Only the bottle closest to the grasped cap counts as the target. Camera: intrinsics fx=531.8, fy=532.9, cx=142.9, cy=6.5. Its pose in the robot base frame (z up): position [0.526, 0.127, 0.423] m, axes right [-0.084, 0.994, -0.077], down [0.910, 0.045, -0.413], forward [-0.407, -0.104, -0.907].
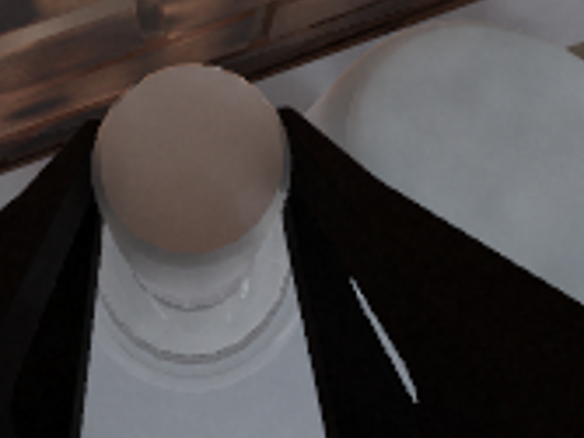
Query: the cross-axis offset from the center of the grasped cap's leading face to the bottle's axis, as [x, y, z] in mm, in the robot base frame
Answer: [6.0, 0.4, 0.0]
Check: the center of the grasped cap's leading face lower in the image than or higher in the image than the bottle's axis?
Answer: higher
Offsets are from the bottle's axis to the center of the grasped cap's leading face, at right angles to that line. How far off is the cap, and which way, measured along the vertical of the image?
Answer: 6.0 mm toward the top
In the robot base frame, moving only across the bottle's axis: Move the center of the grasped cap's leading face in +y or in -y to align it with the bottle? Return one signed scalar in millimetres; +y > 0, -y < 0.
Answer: 0.4
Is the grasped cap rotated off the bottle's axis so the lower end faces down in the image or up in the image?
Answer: down
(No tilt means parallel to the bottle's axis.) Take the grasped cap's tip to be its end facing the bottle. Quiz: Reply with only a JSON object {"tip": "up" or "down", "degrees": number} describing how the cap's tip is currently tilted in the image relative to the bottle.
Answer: {"tip": "down", "degrees": 10}
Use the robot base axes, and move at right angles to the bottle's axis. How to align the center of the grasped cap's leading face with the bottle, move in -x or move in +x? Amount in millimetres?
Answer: +x, 6.0 mm
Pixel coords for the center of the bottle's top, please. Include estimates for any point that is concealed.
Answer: (189, 228)
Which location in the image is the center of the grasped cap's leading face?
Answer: (188, 197)
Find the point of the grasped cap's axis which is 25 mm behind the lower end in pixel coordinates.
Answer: (189, 160)
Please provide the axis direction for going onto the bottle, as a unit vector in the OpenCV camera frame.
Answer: [0.08, 0.41, 0.91]
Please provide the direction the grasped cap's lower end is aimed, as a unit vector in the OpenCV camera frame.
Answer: [0.06, 0.56, 0.82]
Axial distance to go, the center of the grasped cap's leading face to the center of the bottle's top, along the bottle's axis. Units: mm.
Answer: Unclear when looking along the axis: roughly 2 to 17 mm. A side view would settle it.
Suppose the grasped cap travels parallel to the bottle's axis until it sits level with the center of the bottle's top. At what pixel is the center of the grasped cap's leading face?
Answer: (188, 200)
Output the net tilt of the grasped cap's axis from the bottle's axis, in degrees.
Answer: 10 degrees
